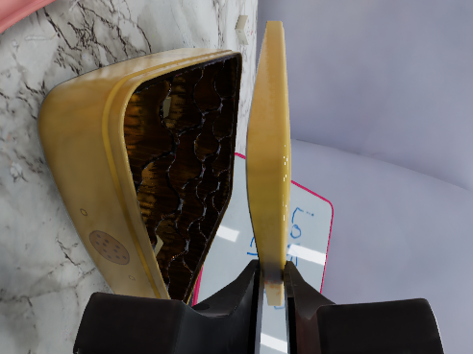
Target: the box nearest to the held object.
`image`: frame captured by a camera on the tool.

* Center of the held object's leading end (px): (266, 164)
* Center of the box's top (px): (206, 173)
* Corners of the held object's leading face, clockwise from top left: (267, 16), (271, 163), (268, 310), (240, 169)
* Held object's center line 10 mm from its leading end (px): (279, 164)
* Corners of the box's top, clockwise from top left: (114, 88), (244, 50), (232, 196), (180, 326)
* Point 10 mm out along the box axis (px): (218, 175)
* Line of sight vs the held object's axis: 87°
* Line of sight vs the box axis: 72°
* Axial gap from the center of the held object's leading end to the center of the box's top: 4.58 cm
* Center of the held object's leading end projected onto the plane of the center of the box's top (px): (210, 155)
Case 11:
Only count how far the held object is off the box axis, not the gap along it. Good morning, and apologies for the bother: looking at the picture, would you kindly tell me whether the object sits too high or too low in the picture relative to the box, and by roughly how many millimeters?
Too high, by 14.7 mm
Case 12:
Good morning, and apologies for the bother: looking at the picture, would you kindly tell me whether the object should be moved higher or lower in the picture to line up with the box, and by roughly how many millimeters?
Lower, by 14.7 mm
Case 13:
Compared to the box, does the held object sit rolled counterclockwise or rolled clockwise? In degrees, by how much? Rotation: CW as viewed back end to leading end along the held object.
Counterclockwise, 17°
